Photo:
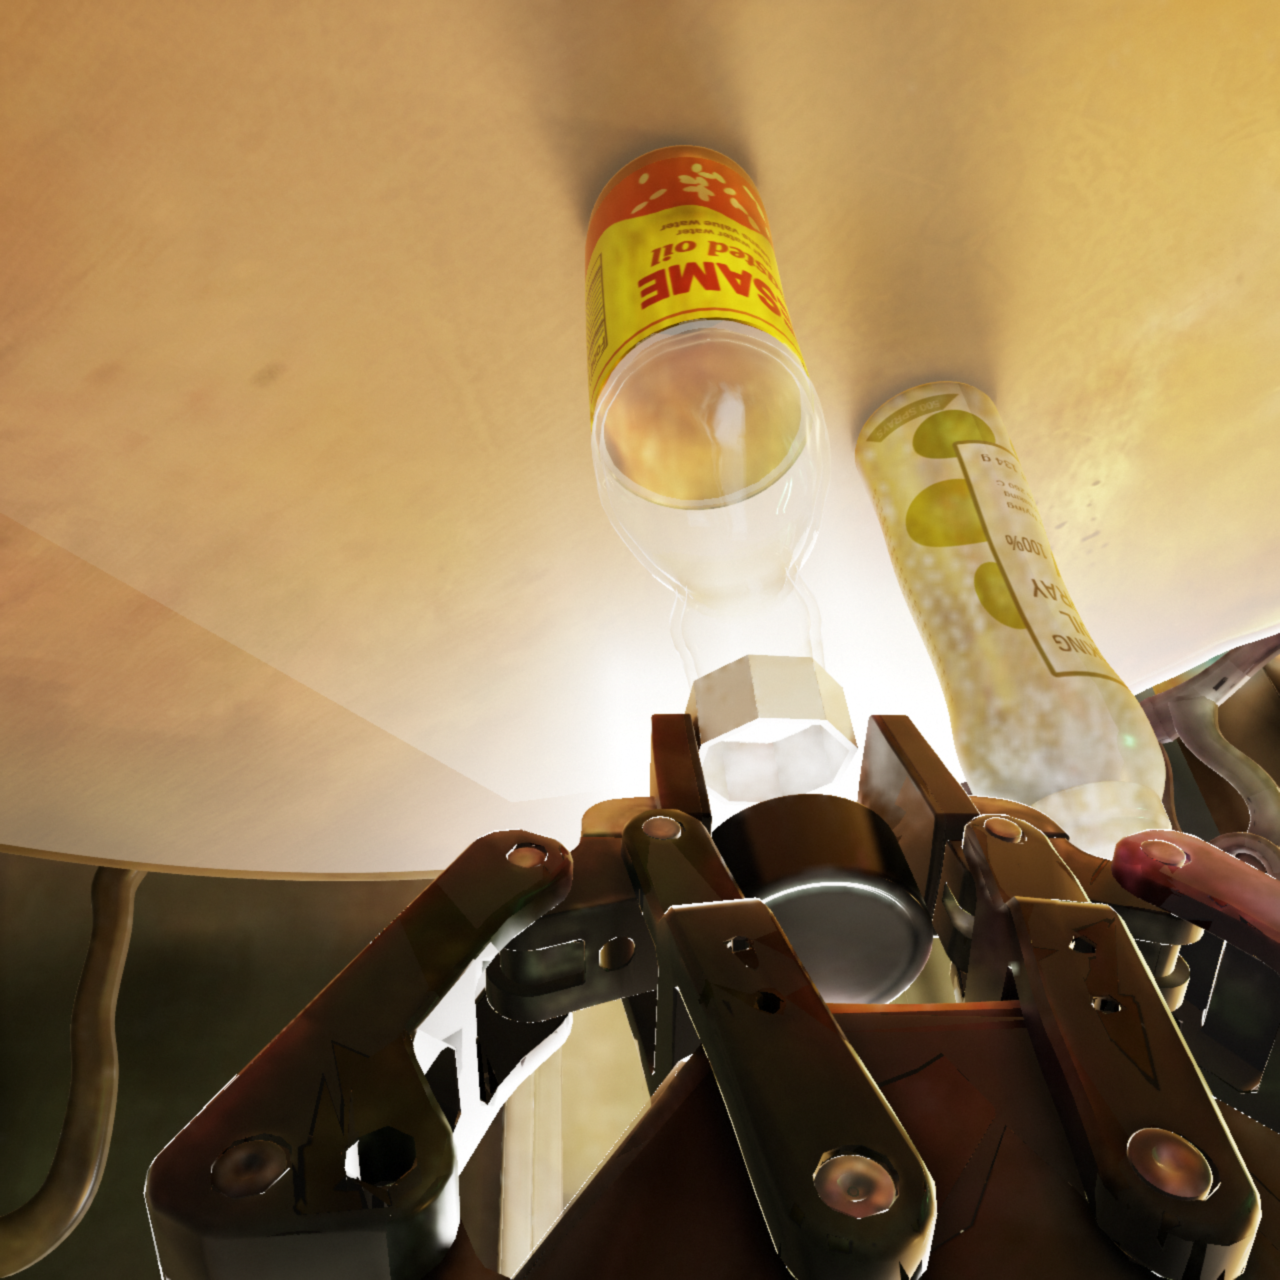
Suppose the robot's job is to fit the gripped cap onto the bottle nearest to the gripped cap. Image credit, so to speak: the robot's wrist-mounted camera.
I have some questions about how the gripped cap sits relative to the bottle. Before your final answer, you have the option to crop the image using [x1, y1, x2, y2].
[540, 650, 950, 1060]
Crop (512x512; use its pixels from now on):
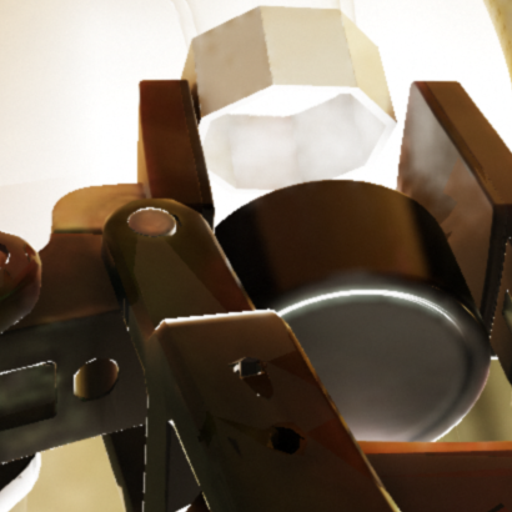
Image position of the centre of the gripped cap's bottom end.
(316, 278)
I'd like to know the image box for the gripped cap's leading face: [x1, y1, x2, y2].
[183, 174, 447, 369]
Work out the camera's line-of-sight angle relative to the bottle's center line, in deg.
58
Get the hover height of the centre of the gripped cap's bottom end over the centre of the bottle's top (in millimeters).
20.8
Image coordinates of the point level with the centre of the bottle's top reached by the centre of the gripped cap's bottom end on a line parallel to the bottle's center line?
(292, 143)
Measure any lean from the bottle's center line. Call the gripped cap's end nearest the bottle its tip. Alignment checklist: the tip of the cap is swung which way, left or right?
left
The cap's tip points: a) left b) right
a
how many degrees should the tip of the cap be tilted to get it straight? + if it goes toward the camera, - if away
+17°
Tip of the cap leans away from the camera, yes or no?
Yes
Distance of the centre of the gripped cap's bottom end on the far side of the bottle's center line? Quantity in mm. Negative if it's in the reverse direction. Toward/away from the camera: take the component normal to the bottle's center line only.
0.0
